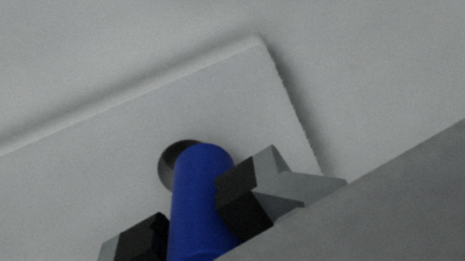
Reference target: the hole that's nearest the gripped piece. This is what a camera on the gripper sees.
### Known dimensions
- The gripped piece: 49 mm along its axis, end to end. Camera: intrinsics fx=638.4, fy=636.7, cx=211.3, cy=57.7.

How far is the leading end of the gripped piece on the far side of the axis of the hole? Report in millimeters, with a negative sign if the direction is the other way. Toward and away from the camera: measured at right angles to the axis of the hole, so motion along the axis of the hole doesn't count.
-2.7

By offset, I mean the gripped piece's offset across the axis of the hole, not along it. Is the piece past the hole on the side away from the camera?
No

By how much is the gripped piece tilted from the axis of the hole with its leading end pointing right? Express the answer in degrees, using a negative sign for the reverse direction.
0
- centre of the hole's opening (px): [189, 169]
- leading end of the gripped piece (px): [204, 170]
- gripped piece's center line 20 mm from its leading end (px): [205, 209]
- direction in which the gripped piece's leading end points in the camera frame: [-0.02, -0.27, 0.96]
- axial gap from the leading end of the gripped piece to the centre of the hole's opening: 6.3 mm
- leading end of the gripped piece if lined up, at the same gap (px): [188, 179]
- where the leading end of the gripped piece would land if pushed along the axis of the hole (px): [204, 160]
